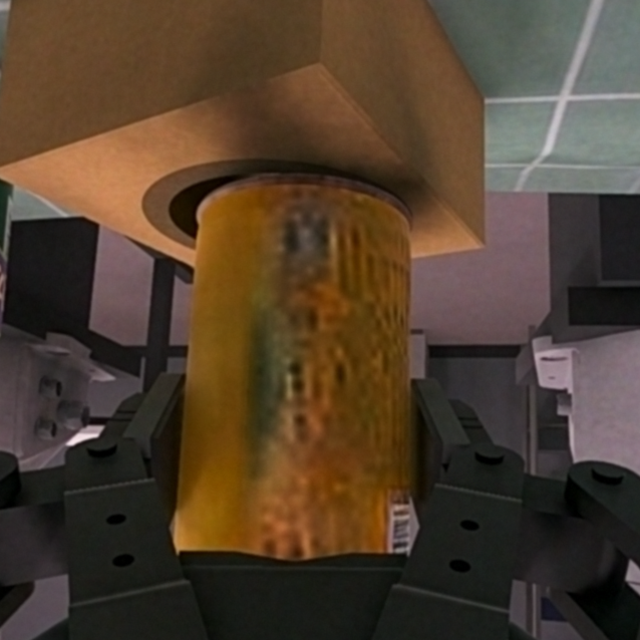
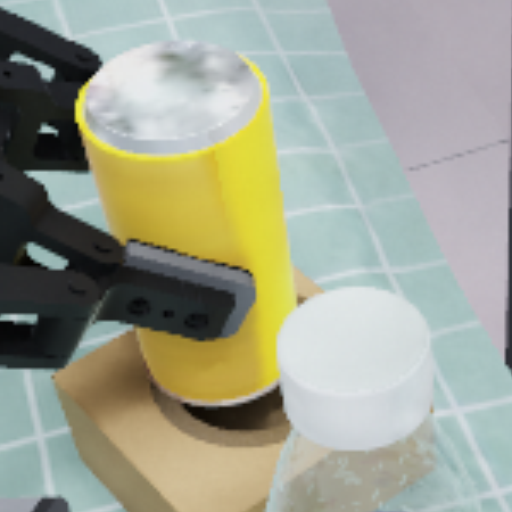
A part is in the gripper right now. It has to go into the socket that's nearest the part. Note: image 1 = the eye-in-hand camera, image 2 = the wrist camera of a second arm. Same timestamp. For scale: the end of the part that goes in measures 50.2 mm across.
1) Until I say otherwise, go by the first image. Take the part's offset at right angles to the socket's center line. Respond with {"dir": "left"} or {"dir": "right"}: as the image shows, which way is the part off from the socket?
{"dir": "right"}
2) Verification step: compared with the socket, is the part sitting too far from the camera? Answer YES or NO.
NO
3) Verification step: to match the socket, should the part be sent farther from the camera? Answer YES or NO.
YES
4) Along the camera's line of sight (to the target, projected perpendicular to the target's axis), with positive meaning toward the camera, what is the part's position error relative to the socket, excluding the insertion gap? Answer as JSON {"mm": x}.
{"mm": 9.3}
